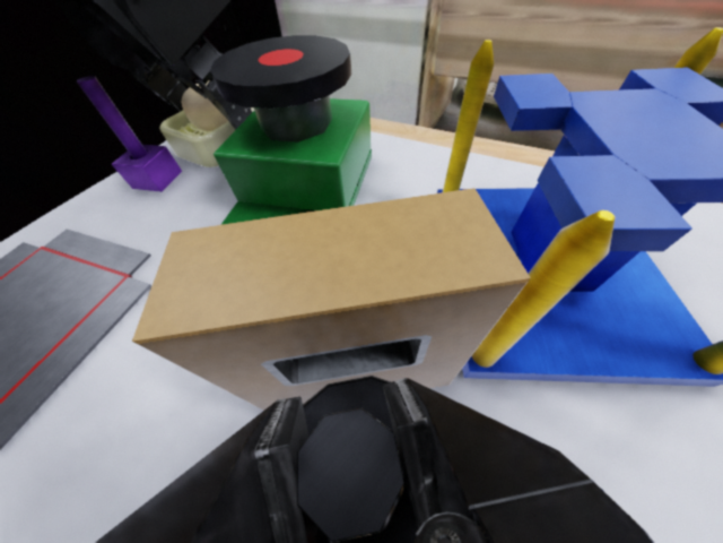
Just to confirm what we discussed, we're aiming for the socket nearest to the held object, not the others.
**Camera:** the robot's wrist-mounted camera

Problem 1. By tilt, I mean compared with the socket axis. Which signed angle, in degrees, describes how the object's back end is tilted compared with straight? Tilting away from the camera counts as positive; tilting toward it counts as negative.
-6.0°
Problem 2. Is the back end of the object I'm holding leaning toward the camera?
Yes.
